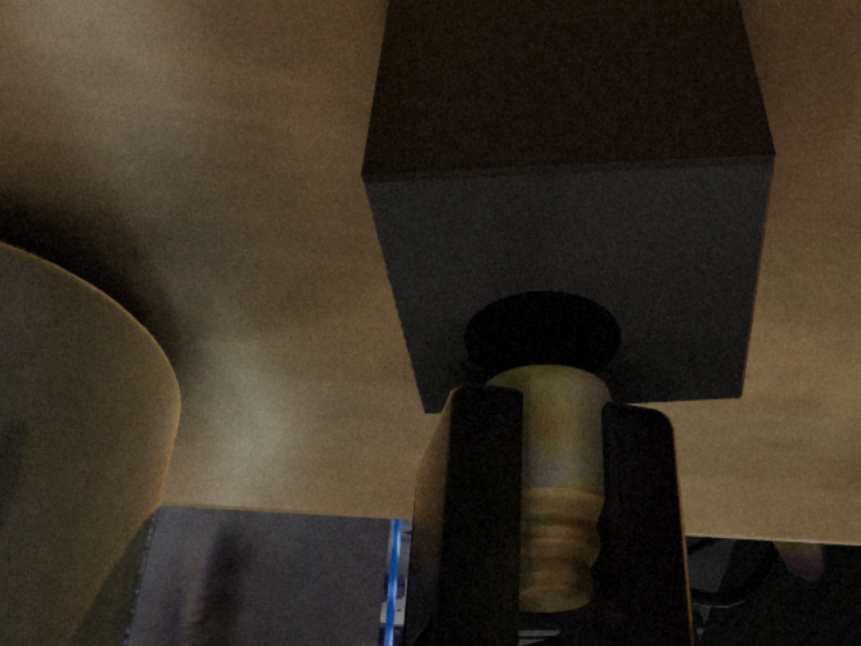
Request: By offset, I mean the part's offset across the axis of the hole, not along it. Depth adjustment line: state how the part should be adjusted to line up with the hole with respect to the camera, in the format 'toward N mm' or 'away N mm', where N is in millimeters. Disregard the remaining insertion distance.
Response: toward 4.6 mm
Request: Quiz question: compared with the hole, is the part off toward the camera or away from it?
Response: Away from it
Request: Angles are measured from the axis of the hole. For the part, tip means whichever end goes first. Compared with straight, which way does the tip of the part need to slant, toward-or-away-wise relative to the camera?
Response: Away from the camera
